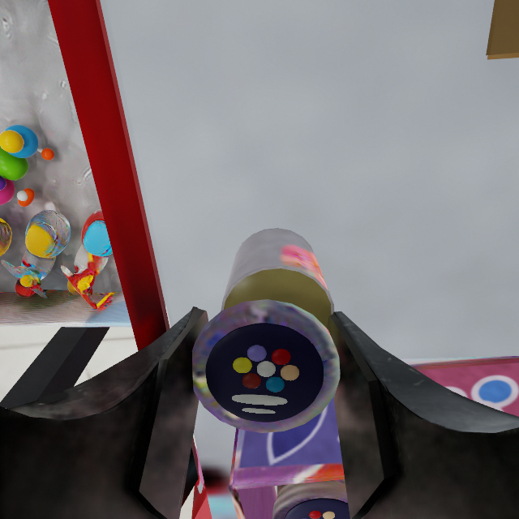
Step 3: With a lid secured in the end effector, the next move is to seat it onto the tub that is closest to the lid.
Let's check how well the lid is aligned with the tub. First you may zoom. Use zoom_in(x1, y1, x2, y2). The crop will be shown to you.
zoom_in(190, 260, 380, 450)
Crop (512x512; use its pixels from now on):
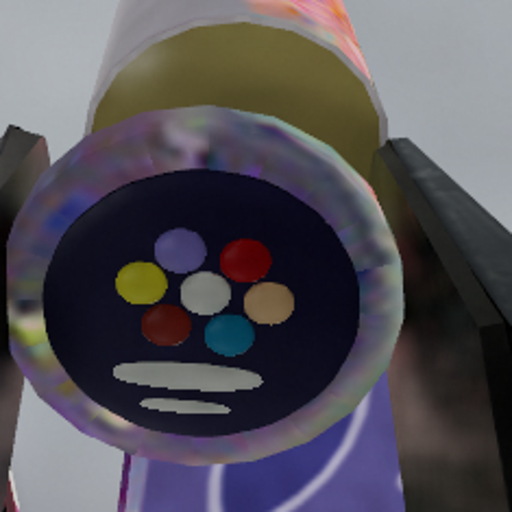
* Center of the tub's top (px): (235, 154)
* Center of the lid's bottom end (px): (201, 282)
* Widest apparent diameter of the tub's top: 197 px
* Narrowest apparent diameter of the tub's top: 166 px
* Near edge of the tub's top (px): (234, 67)
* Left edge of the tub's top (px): (136, 155)
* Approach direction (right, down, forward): [0.02, -0.43, 0.90]
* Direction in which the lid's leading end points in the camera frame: [0.02, -0.36, 0.93]
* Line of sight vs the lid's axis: 35.8 degrees
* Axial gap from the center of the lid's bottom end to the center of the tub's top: 25.0 mm
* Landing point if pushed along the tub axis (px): (202, 165)
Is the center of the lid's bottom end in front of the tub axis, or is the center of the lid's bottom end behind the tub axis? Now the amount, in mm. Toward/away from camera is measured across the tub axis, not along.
Behind, 1.8 mm
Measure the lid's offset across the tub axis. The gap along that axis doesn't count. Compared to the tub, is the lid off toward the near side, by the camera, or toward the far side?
Toward the far side, 1.8 mm.
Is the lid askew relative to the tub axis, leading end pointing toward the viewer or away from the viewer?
Away
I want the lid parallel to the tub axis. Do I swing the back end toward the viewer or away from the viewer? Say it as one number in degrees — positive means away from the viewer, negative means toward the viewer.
4.3
